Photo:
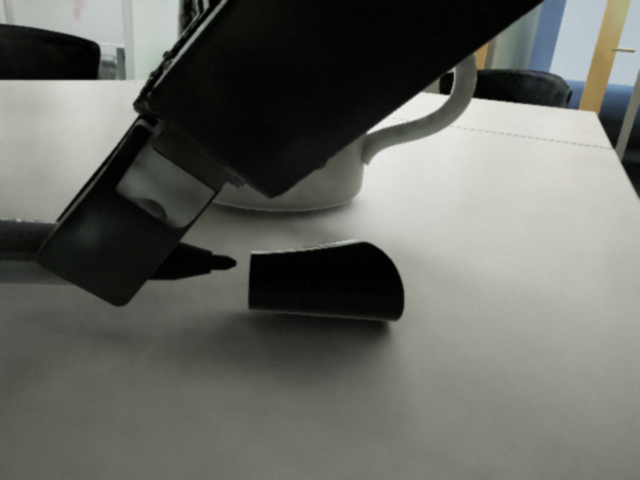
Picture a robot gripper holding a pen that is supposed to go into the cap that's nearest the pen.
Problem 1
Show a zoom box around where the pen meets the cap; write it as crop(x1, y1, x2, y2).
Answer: crop(150, 170, 300, 320)
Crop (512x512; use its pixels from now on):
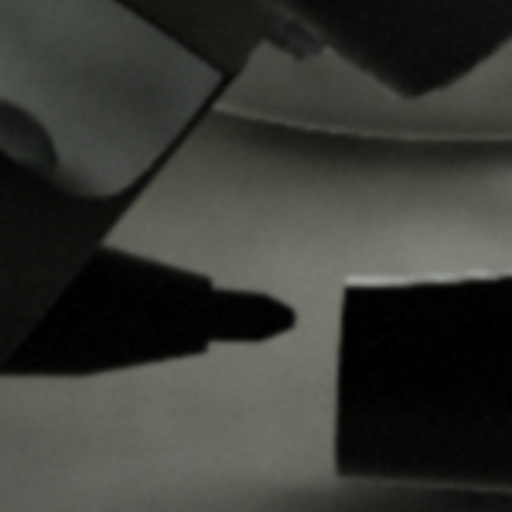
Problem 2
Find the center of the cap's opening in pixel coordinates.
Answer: (343, 377)
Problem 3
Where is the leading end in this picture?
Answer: (296, 318)
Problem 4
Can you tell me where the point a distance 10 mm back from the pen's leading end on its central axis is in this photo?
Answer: (164, 311)
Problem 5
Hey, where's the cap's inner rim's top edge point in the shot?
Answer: (346, 289)
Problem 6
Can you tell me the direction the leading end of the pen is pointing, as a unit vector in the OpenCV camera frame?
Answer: [0.95, 0.07, 0.31]
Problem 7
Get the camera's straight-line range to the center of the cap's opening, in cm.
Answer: 12.9 cm
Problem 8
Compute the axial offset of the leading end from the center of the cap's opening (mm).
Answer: 3.8
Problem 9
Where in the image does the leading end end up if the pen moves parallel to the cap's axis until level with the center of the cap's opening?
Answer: (345, 320)
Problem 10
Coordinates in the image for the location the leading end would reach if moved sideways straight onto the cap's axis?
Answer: (293, 376)
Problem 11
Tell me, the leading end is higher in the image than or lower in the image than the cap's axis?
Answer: Higher
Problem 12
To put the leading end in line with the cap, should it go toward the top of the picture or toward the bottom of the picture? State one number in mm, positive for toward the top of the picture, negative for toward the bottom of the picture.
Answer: -4.5
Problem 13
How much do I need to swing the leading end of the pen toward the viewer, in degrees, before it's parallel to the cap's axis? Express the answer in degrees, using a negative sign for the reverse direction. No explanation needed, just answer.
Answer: 13
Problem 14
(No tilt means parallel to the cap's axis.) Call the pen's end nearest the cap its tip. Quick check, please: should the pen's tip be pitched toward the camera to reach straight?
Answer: Yes
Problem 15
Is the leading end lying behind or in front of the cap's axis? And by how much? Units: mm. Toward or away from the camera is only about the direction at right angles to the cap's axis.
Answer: Unclear from this view: probably between 9.0 mm in front and 12.0 mm behind. I'd look again from closer, or from another side.
